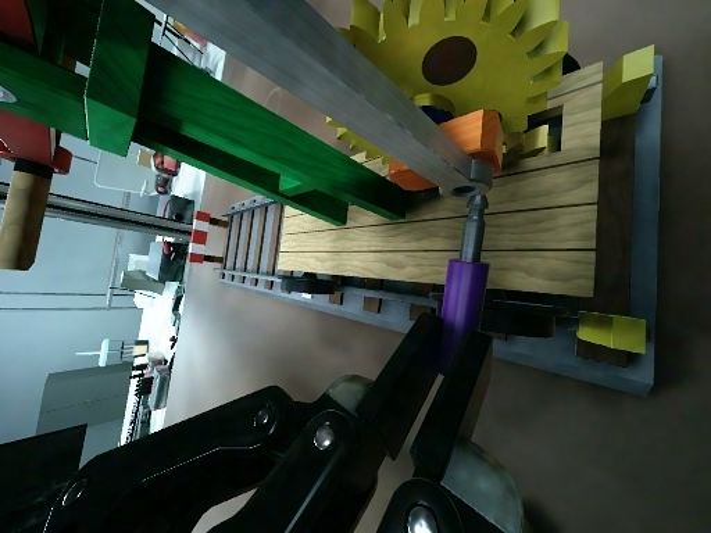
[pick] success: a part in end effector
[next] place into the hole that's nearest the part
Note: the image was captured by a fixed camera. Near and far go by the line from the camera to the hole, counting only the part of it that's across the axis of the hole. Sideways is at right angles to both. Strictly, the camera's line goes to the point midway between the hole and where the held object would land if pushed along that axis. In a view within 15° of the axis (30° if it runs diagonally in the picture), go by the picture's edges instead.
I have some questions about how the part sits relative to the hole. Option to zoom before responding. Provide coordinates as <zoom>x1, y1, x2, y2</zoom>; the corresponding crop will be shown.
<zoom>420, 150, 560, 290</zoom>
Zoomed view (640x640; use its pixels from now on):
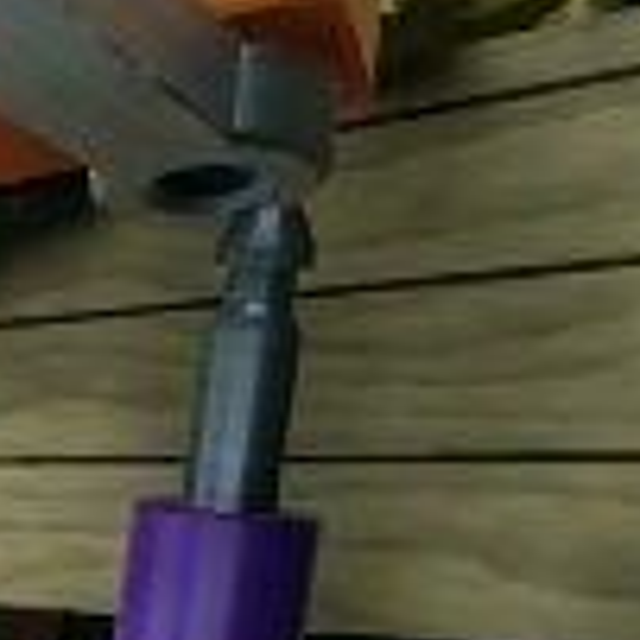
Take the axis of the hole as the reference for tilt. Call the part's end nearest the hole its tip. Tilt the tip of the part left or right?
Left
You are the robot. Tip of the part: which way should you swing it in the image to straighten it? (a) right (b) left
b
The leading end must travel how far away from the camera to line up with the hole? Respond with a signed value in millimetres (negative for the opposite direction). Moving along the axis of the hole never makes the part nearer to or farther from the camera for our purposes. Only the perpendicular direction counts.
0.9
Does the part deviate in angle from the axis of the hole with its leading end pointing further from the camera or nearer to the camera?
nearer
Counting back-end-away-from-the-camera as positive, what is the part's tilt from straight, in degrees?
12 degrees
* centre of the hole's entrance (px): (205, 190)
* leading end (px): (270, 211)
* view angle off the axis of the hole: 68°
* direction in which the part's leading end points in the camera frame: [0.06, -0.98, -0.16]
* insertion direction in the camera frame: [0.10, -0.99, 0.05]
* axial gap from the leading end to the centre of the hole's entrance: 2.1 mm
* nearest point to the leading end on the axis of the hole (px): (203, 220)
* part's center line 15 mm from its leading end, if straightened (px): (254, 437)
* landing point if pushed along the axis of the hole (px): (272, 179)
